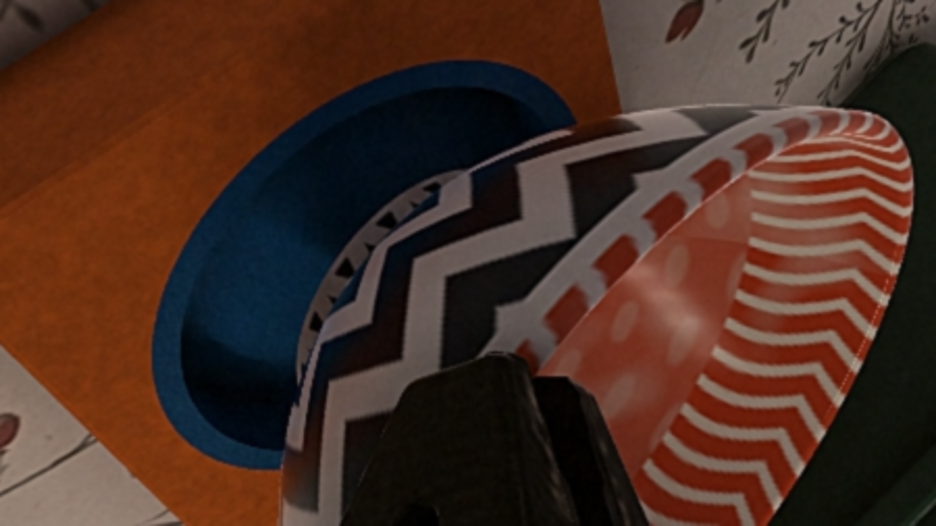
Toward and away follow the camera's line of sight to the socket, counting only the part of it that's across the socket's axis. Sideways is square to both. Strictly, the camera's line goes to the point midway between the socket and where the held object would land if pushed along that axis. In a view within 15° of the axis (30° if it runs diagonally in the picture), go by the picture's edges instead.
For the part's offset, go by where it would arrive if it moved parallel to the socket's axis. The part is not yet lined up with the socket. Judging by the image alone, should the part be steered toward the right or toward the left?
Toward the left

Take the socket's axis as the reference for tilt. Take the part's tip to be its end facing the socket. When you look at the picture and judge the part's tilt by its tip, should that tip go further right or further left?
The tip should go further right.

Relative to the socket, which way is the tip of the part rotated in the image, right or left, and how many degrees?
Left, 9 degrees

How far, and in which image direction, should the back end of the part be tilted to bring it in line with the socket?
9° to the left
